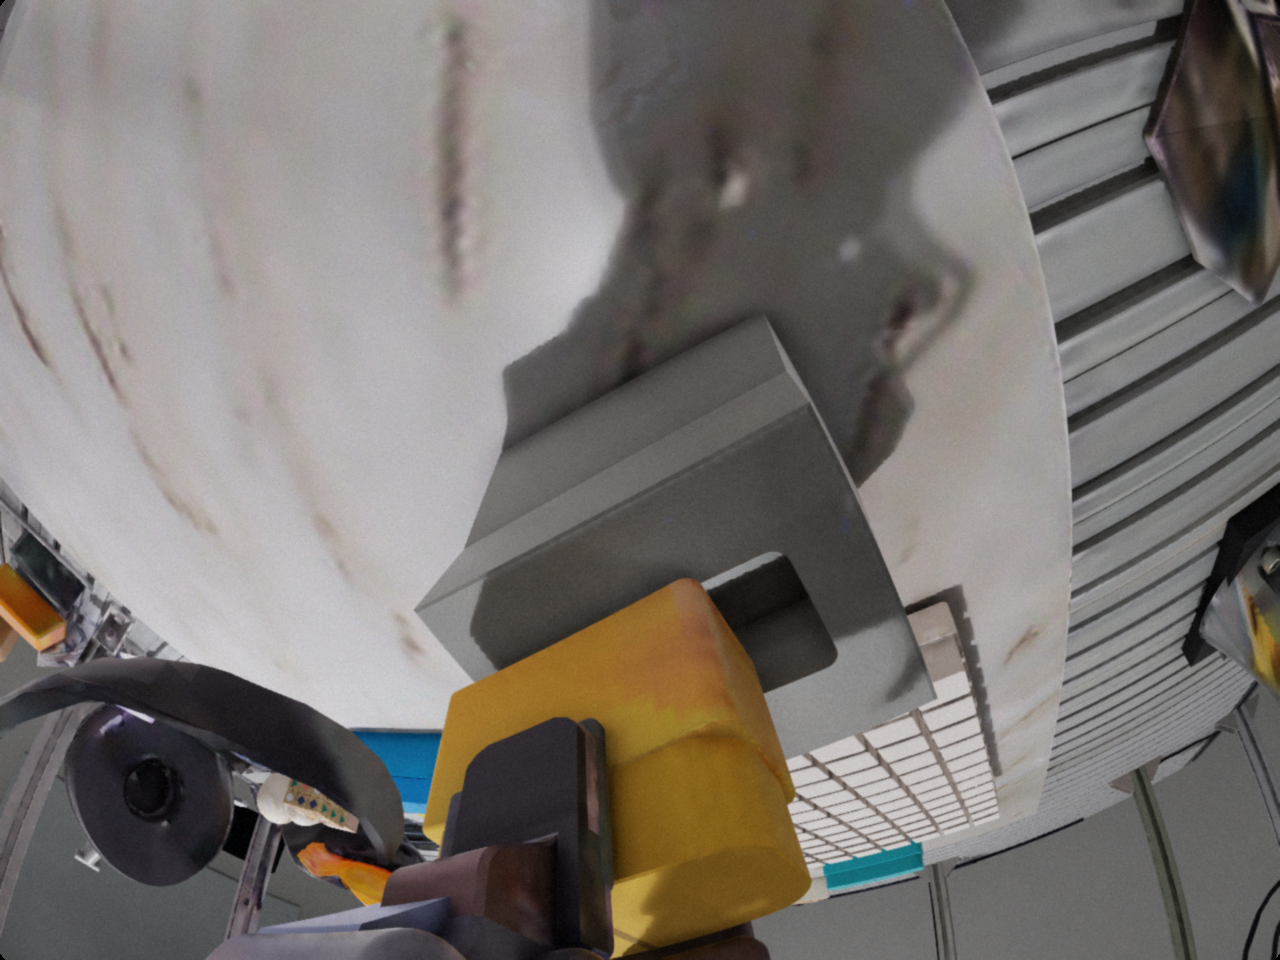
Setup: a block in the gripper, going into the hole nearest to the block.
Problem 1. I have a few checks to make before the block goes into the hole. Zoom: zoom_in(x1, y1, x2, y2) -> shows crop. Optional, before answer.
zoom_in(240, 220, 980, 960)
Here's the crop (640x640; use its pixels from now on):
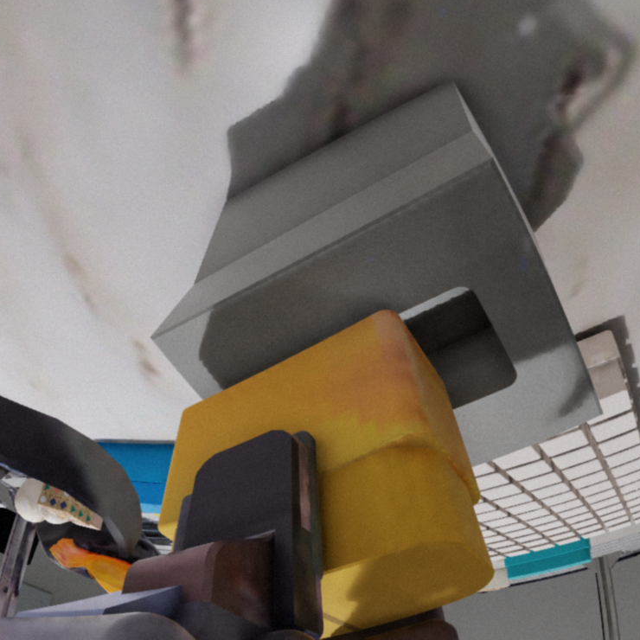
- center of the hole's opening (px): x=380, y=384
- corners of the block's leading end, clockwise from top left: x=176, y=411, x=391, y=303, x=448, y=389, x=250, y=476
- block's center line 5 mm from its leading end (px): x=310, y=419
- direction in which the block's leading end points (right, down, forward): [-0.08, -0.38, 0.92]
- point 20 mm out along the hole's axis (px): x=374, y=439
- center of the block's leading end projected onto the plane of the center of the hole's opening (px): x=315, y=386

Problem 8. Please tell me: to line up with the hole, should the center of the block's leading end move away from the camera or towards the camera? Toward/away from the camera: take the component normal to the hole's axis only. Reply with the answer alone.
towards

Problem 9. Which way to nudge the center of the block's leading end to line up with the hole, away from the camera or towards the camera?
towards

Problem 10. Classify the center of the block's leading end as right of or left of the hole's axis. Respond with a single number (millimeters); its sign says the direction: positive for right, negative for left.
-16.8

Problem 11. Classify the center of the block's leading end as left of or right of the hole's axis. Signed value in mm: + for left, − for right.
+16.8

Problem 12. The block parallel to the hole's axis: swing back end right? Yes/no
no

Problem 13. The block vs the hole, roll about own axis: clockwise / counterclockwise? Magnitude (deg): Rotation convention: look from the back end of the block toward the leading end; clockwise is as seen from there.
clockwise, 1°

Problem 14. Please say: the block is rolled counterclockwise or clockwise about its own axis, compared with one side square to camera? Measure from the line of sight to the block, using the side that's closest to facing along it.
counterclockwise
